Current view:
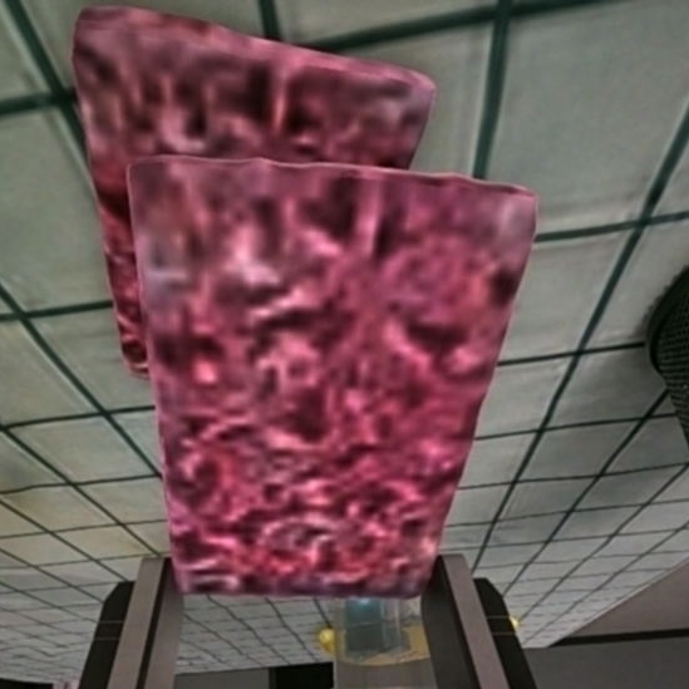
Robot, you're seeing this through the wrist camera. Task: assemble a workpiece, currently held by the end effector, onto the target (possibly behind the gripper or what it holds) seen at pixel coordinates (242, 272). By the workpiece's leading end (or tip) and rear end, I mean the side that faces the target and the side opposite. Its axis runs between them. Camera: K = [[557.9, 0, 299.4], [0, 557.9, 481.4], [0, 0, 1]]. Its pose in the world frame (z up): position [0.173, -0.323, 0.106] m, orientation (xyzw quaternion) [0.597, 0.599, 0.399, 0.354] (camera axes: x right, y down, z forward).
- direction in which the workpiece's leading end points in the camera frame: [-0.02, -0.64, 0.77]
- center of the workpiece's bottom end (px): x=316, y=430

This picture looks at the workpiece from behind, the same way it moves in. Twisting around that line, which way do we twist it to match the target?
Clockwise.

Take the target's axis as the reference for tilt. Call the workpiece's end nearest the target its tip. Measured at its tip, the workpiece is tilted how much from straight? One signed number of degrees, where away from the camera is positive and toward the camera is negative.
+25°
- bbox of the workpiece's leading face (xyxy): [128, 147, 547, 587]

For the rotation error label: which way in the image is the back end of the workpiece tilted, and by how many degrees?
Left, 2°

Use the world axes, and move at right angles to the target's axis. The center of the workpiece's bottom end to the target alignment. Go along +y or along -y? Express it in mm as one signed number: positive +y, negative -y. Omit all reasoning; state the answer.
-14
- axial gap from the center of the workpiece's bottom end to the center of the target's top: 44 mm

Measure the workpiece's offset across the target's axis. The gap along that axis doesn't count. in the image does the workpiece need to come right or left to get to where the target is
left

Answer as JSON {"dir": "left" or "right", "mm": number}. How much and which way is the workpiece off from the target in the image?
{"dir": "right", "mm": 14}

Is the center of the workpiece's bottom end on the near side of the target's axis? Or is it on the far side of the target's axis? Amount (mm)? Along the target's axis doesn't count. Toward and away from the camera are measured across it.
near side, 2 mm

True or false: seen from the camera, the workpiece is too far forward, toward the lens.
True

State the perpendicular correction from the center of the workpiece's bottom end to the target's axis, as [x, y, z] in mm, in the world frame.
[2.0, -14.1, 0.0]
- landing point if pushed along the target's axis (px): x=303, y=265

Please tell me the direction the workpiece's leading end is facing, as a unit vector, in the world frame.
[0.42, 0.04, -0.91]

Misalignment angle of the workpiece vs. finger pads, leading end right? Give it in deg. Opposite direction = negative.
0

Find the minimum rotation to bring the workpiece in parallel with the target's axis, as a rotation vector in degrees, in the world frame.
[-2, 25, 0]

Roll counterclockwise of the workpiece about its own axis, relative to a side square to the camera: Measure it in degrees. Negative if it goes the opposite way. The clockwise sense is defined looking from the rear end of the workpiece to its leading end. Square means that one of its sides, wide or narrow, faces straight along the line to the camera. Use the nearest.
-8
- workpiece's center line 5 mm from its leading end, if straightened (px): x=317, y=453
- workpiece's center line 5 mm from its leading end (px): x=317, y=445
